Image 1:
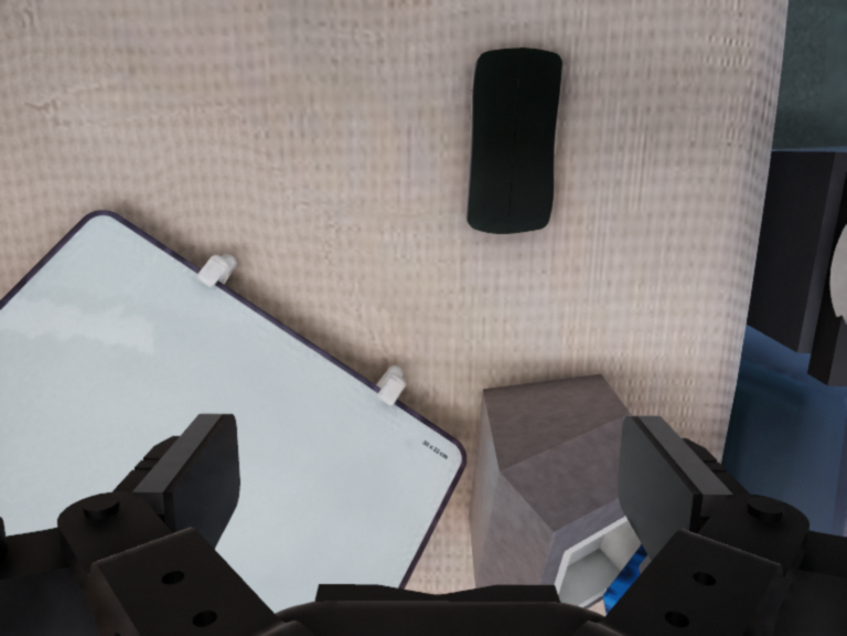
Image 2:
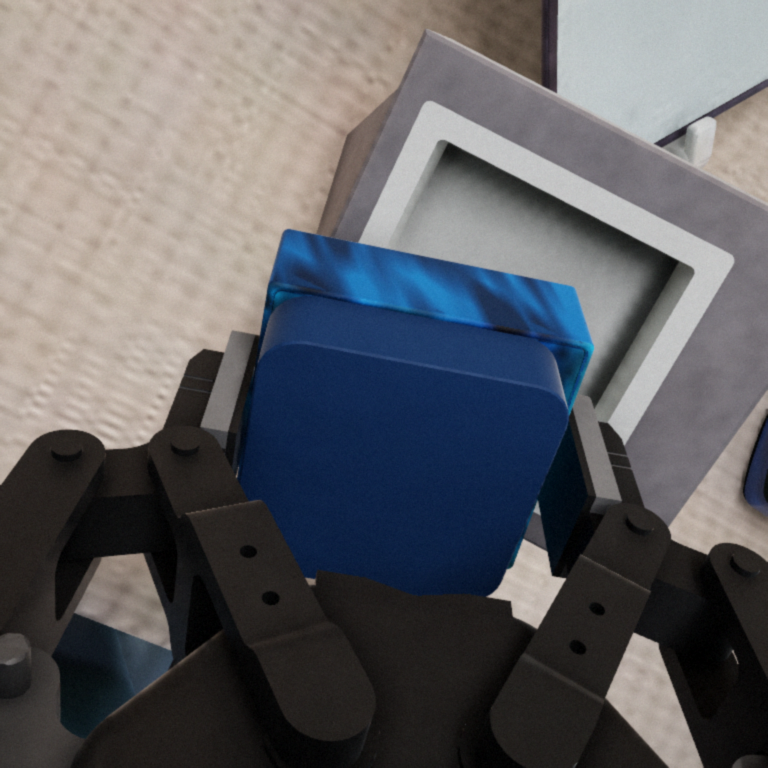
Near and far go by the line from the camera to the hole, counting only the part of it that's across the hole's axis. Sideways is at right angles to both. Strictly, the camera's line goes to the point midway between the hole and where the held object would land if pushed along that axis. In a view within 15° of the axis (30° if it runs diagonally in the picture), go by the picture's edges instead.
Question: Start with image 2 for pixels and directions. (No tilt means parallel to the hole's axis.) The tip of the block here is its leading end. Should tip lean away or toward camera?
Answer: away
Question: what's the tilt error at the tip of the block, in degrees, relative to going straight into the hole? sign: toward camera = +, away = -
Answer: +12°
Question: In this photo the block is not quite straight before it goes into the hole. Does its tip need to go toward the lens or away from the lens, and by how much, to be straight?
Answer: Away from the lens, 12°
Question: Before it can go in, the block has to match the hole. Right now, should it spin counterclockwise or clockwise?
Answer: clockwise
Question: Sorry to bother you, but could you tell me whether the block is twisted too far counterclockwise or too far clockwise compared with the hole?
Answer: Counterclockwise
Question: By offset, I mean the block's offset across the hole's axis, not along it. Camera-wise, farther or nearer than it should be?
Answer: Farther
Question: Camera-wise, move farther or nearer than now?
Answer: Nearer
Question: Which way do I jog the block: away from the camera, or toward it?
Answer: toward
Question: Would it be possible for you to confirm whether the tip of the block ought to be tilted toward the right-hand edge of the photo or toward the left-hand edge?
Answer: It ought to be tilted toward the right-hand edge.
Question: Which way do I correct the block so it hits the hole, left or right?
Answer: right
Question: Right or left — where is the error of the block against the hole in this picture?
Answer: Left
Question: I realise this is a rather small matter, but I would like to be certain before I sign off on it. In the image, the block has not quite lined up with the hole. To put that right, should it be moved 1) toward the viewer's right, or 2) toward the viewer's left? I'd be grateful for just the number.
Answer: 1
